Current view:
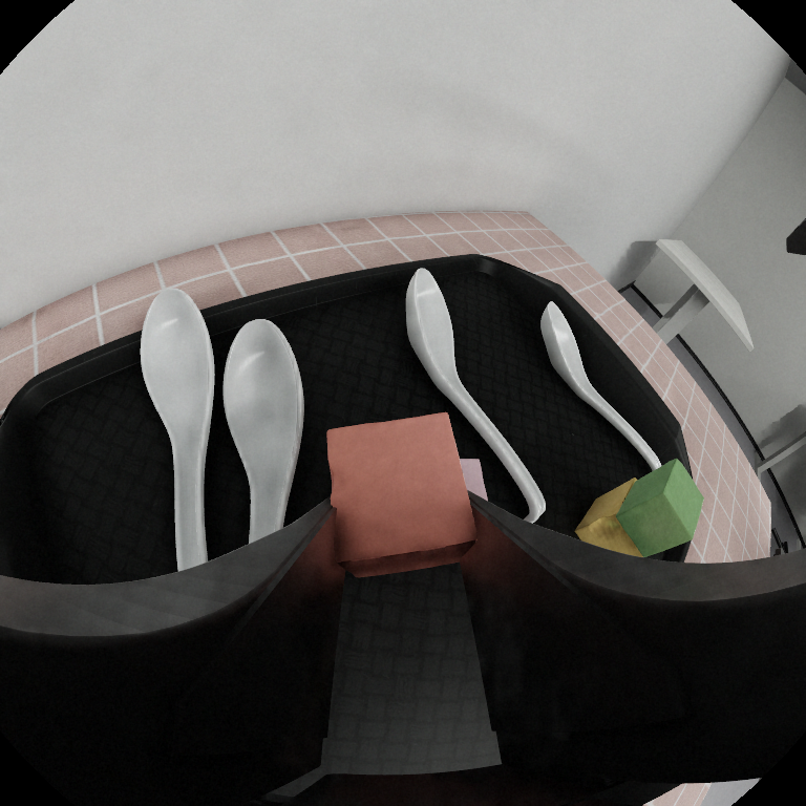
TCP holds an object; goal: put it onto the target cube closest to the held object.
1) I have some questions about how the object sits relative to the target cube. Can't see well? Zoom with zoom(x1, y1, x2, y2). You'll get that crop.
zoom(230, 390, 550, 710)
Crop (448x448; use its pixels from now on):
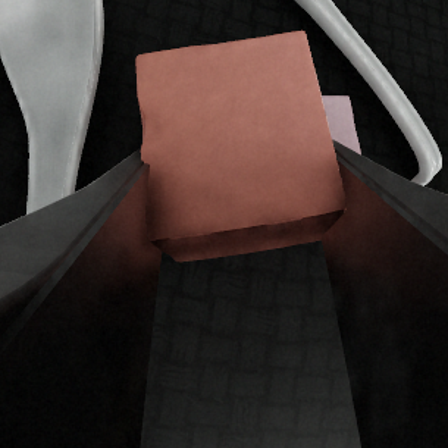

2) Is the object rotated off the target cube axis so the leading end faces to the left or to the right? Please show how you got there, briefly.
Leading end at (239, 177)
30 mm back along its center line: (233, 130)
If it were straight, that would be at (291, 132)
The difference has a component of 54.9 px to the left
At about 5.27 px/mm, that's 54.9 / 5.27 = 10.4 mm
Its tail end leans asin(10.4 / 30) = 20° that way, so its leading end points to the right
Answer: right

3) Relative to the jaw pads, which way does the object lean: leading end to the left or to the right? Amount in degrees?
right, 3 degrees

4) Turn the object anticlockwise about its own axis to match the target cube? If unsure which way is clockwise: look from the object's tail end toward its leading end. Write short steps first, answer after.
Across its leading end, its midline runs from (167, 186) to (310, 165)
Matched to the target cube, that would run from (167, 184) to (310, 167)
So it's rolled about 2° anticlockwise
Answer: no

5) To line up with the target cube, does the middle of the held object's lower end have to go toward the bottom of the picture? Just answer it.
no

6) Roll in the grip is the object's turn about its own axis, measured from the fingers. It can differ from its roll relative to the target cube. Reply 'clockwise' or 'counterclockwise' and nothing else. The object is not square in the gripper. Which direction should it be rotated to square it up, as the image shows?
clockwise

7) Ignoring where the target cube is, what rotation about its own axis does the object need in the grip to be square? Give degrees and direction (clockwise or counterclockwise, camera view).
7° clockwise
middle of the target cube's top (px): (307, 149)
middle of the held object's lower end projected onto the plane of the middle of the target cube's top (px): (228, 186)
